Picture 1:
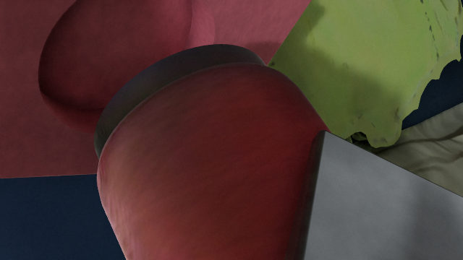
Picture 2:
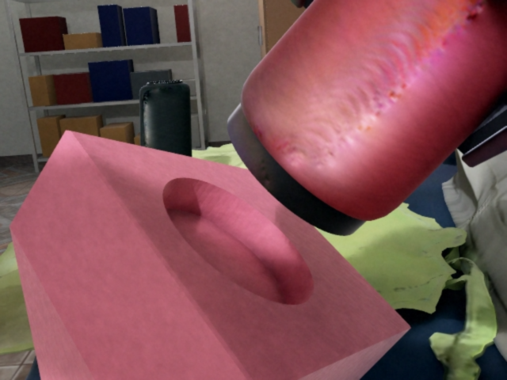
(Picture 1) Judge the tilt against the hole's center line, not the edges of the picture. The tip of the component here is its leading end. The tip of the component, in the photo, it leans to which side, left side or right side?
right

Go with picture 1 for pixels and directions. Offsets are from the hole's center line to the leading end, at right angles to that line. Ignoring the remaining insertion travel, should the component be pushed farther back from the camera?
No.

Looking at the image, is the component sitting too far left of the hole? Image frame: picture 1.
No
